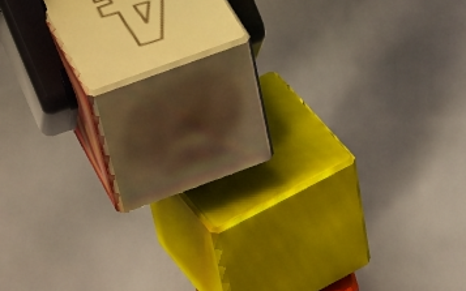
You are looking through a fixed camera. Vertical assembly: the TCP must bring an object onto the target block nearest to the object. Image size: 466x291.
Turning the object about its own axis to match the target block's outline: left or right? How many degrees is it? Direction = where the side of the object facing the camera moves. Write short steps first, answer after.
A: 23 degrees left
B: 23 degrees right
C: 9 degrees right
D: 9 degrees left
Across its leading end, its midline runs from (92, 168) to (246, 111)
Matched to the target block, that would run from (97, 175) to (241, 104)
So it's rolled about 9° left
So: C
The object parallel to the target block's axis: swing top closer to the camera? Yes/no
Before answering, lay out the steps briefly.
Leading end at (170, 139)
20 mm back along its center line: (150, 54)
If it were straight, that would be at (151, 57)
The difference has a component of 2.8 px farther from the camera
At about 3.85 px/mm, that's 2.8 / 3.85 = 0.7 mm
Its top leans asin(0.7 / 20) = 2° that way, so its leading end points closer to the camera
So: Yes
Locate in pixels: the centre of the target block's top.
(243, 147)
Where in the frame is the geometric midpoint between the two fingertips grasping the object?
(154, 89)
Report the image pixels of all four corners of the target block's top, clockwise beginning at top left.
(130, 136), (273, 66), (359, 158), (212, 233)
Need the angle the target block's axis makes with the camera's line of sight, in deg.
46 degrees
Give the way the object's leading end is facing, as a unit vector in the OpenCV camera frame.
[0.09, 0.71, 0.70]
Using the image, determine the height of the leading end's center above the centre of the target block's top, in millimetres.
5.6 mm
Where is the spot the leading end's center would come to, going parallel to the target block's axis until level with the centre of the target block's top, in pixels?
(175, 161)
